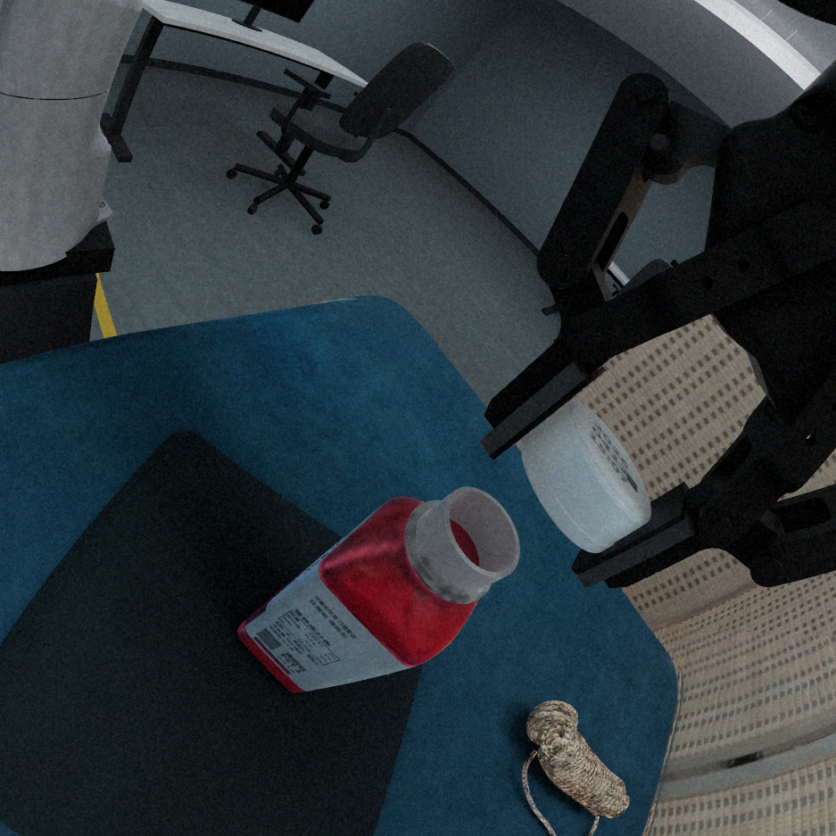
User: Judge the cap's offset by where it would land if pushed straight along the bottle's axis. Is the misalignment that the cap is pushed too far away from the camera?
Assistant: No
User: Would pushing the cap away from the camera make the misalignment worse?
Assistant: No
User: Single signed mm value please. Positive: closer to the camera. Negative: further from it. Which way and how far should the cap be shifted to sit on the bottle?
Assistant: -2.4
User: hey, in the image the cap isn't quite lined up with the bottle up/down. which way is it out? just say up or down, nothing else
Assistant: down
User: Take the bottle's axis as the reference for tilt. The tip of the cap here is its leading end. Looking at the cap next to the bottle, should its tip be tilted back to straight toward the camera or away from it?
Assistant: Its tip should be tilted back away from the camera.
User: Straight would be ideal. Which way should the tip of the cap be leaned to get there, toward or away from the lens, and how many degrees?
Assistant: Away from the lens, 6.0°
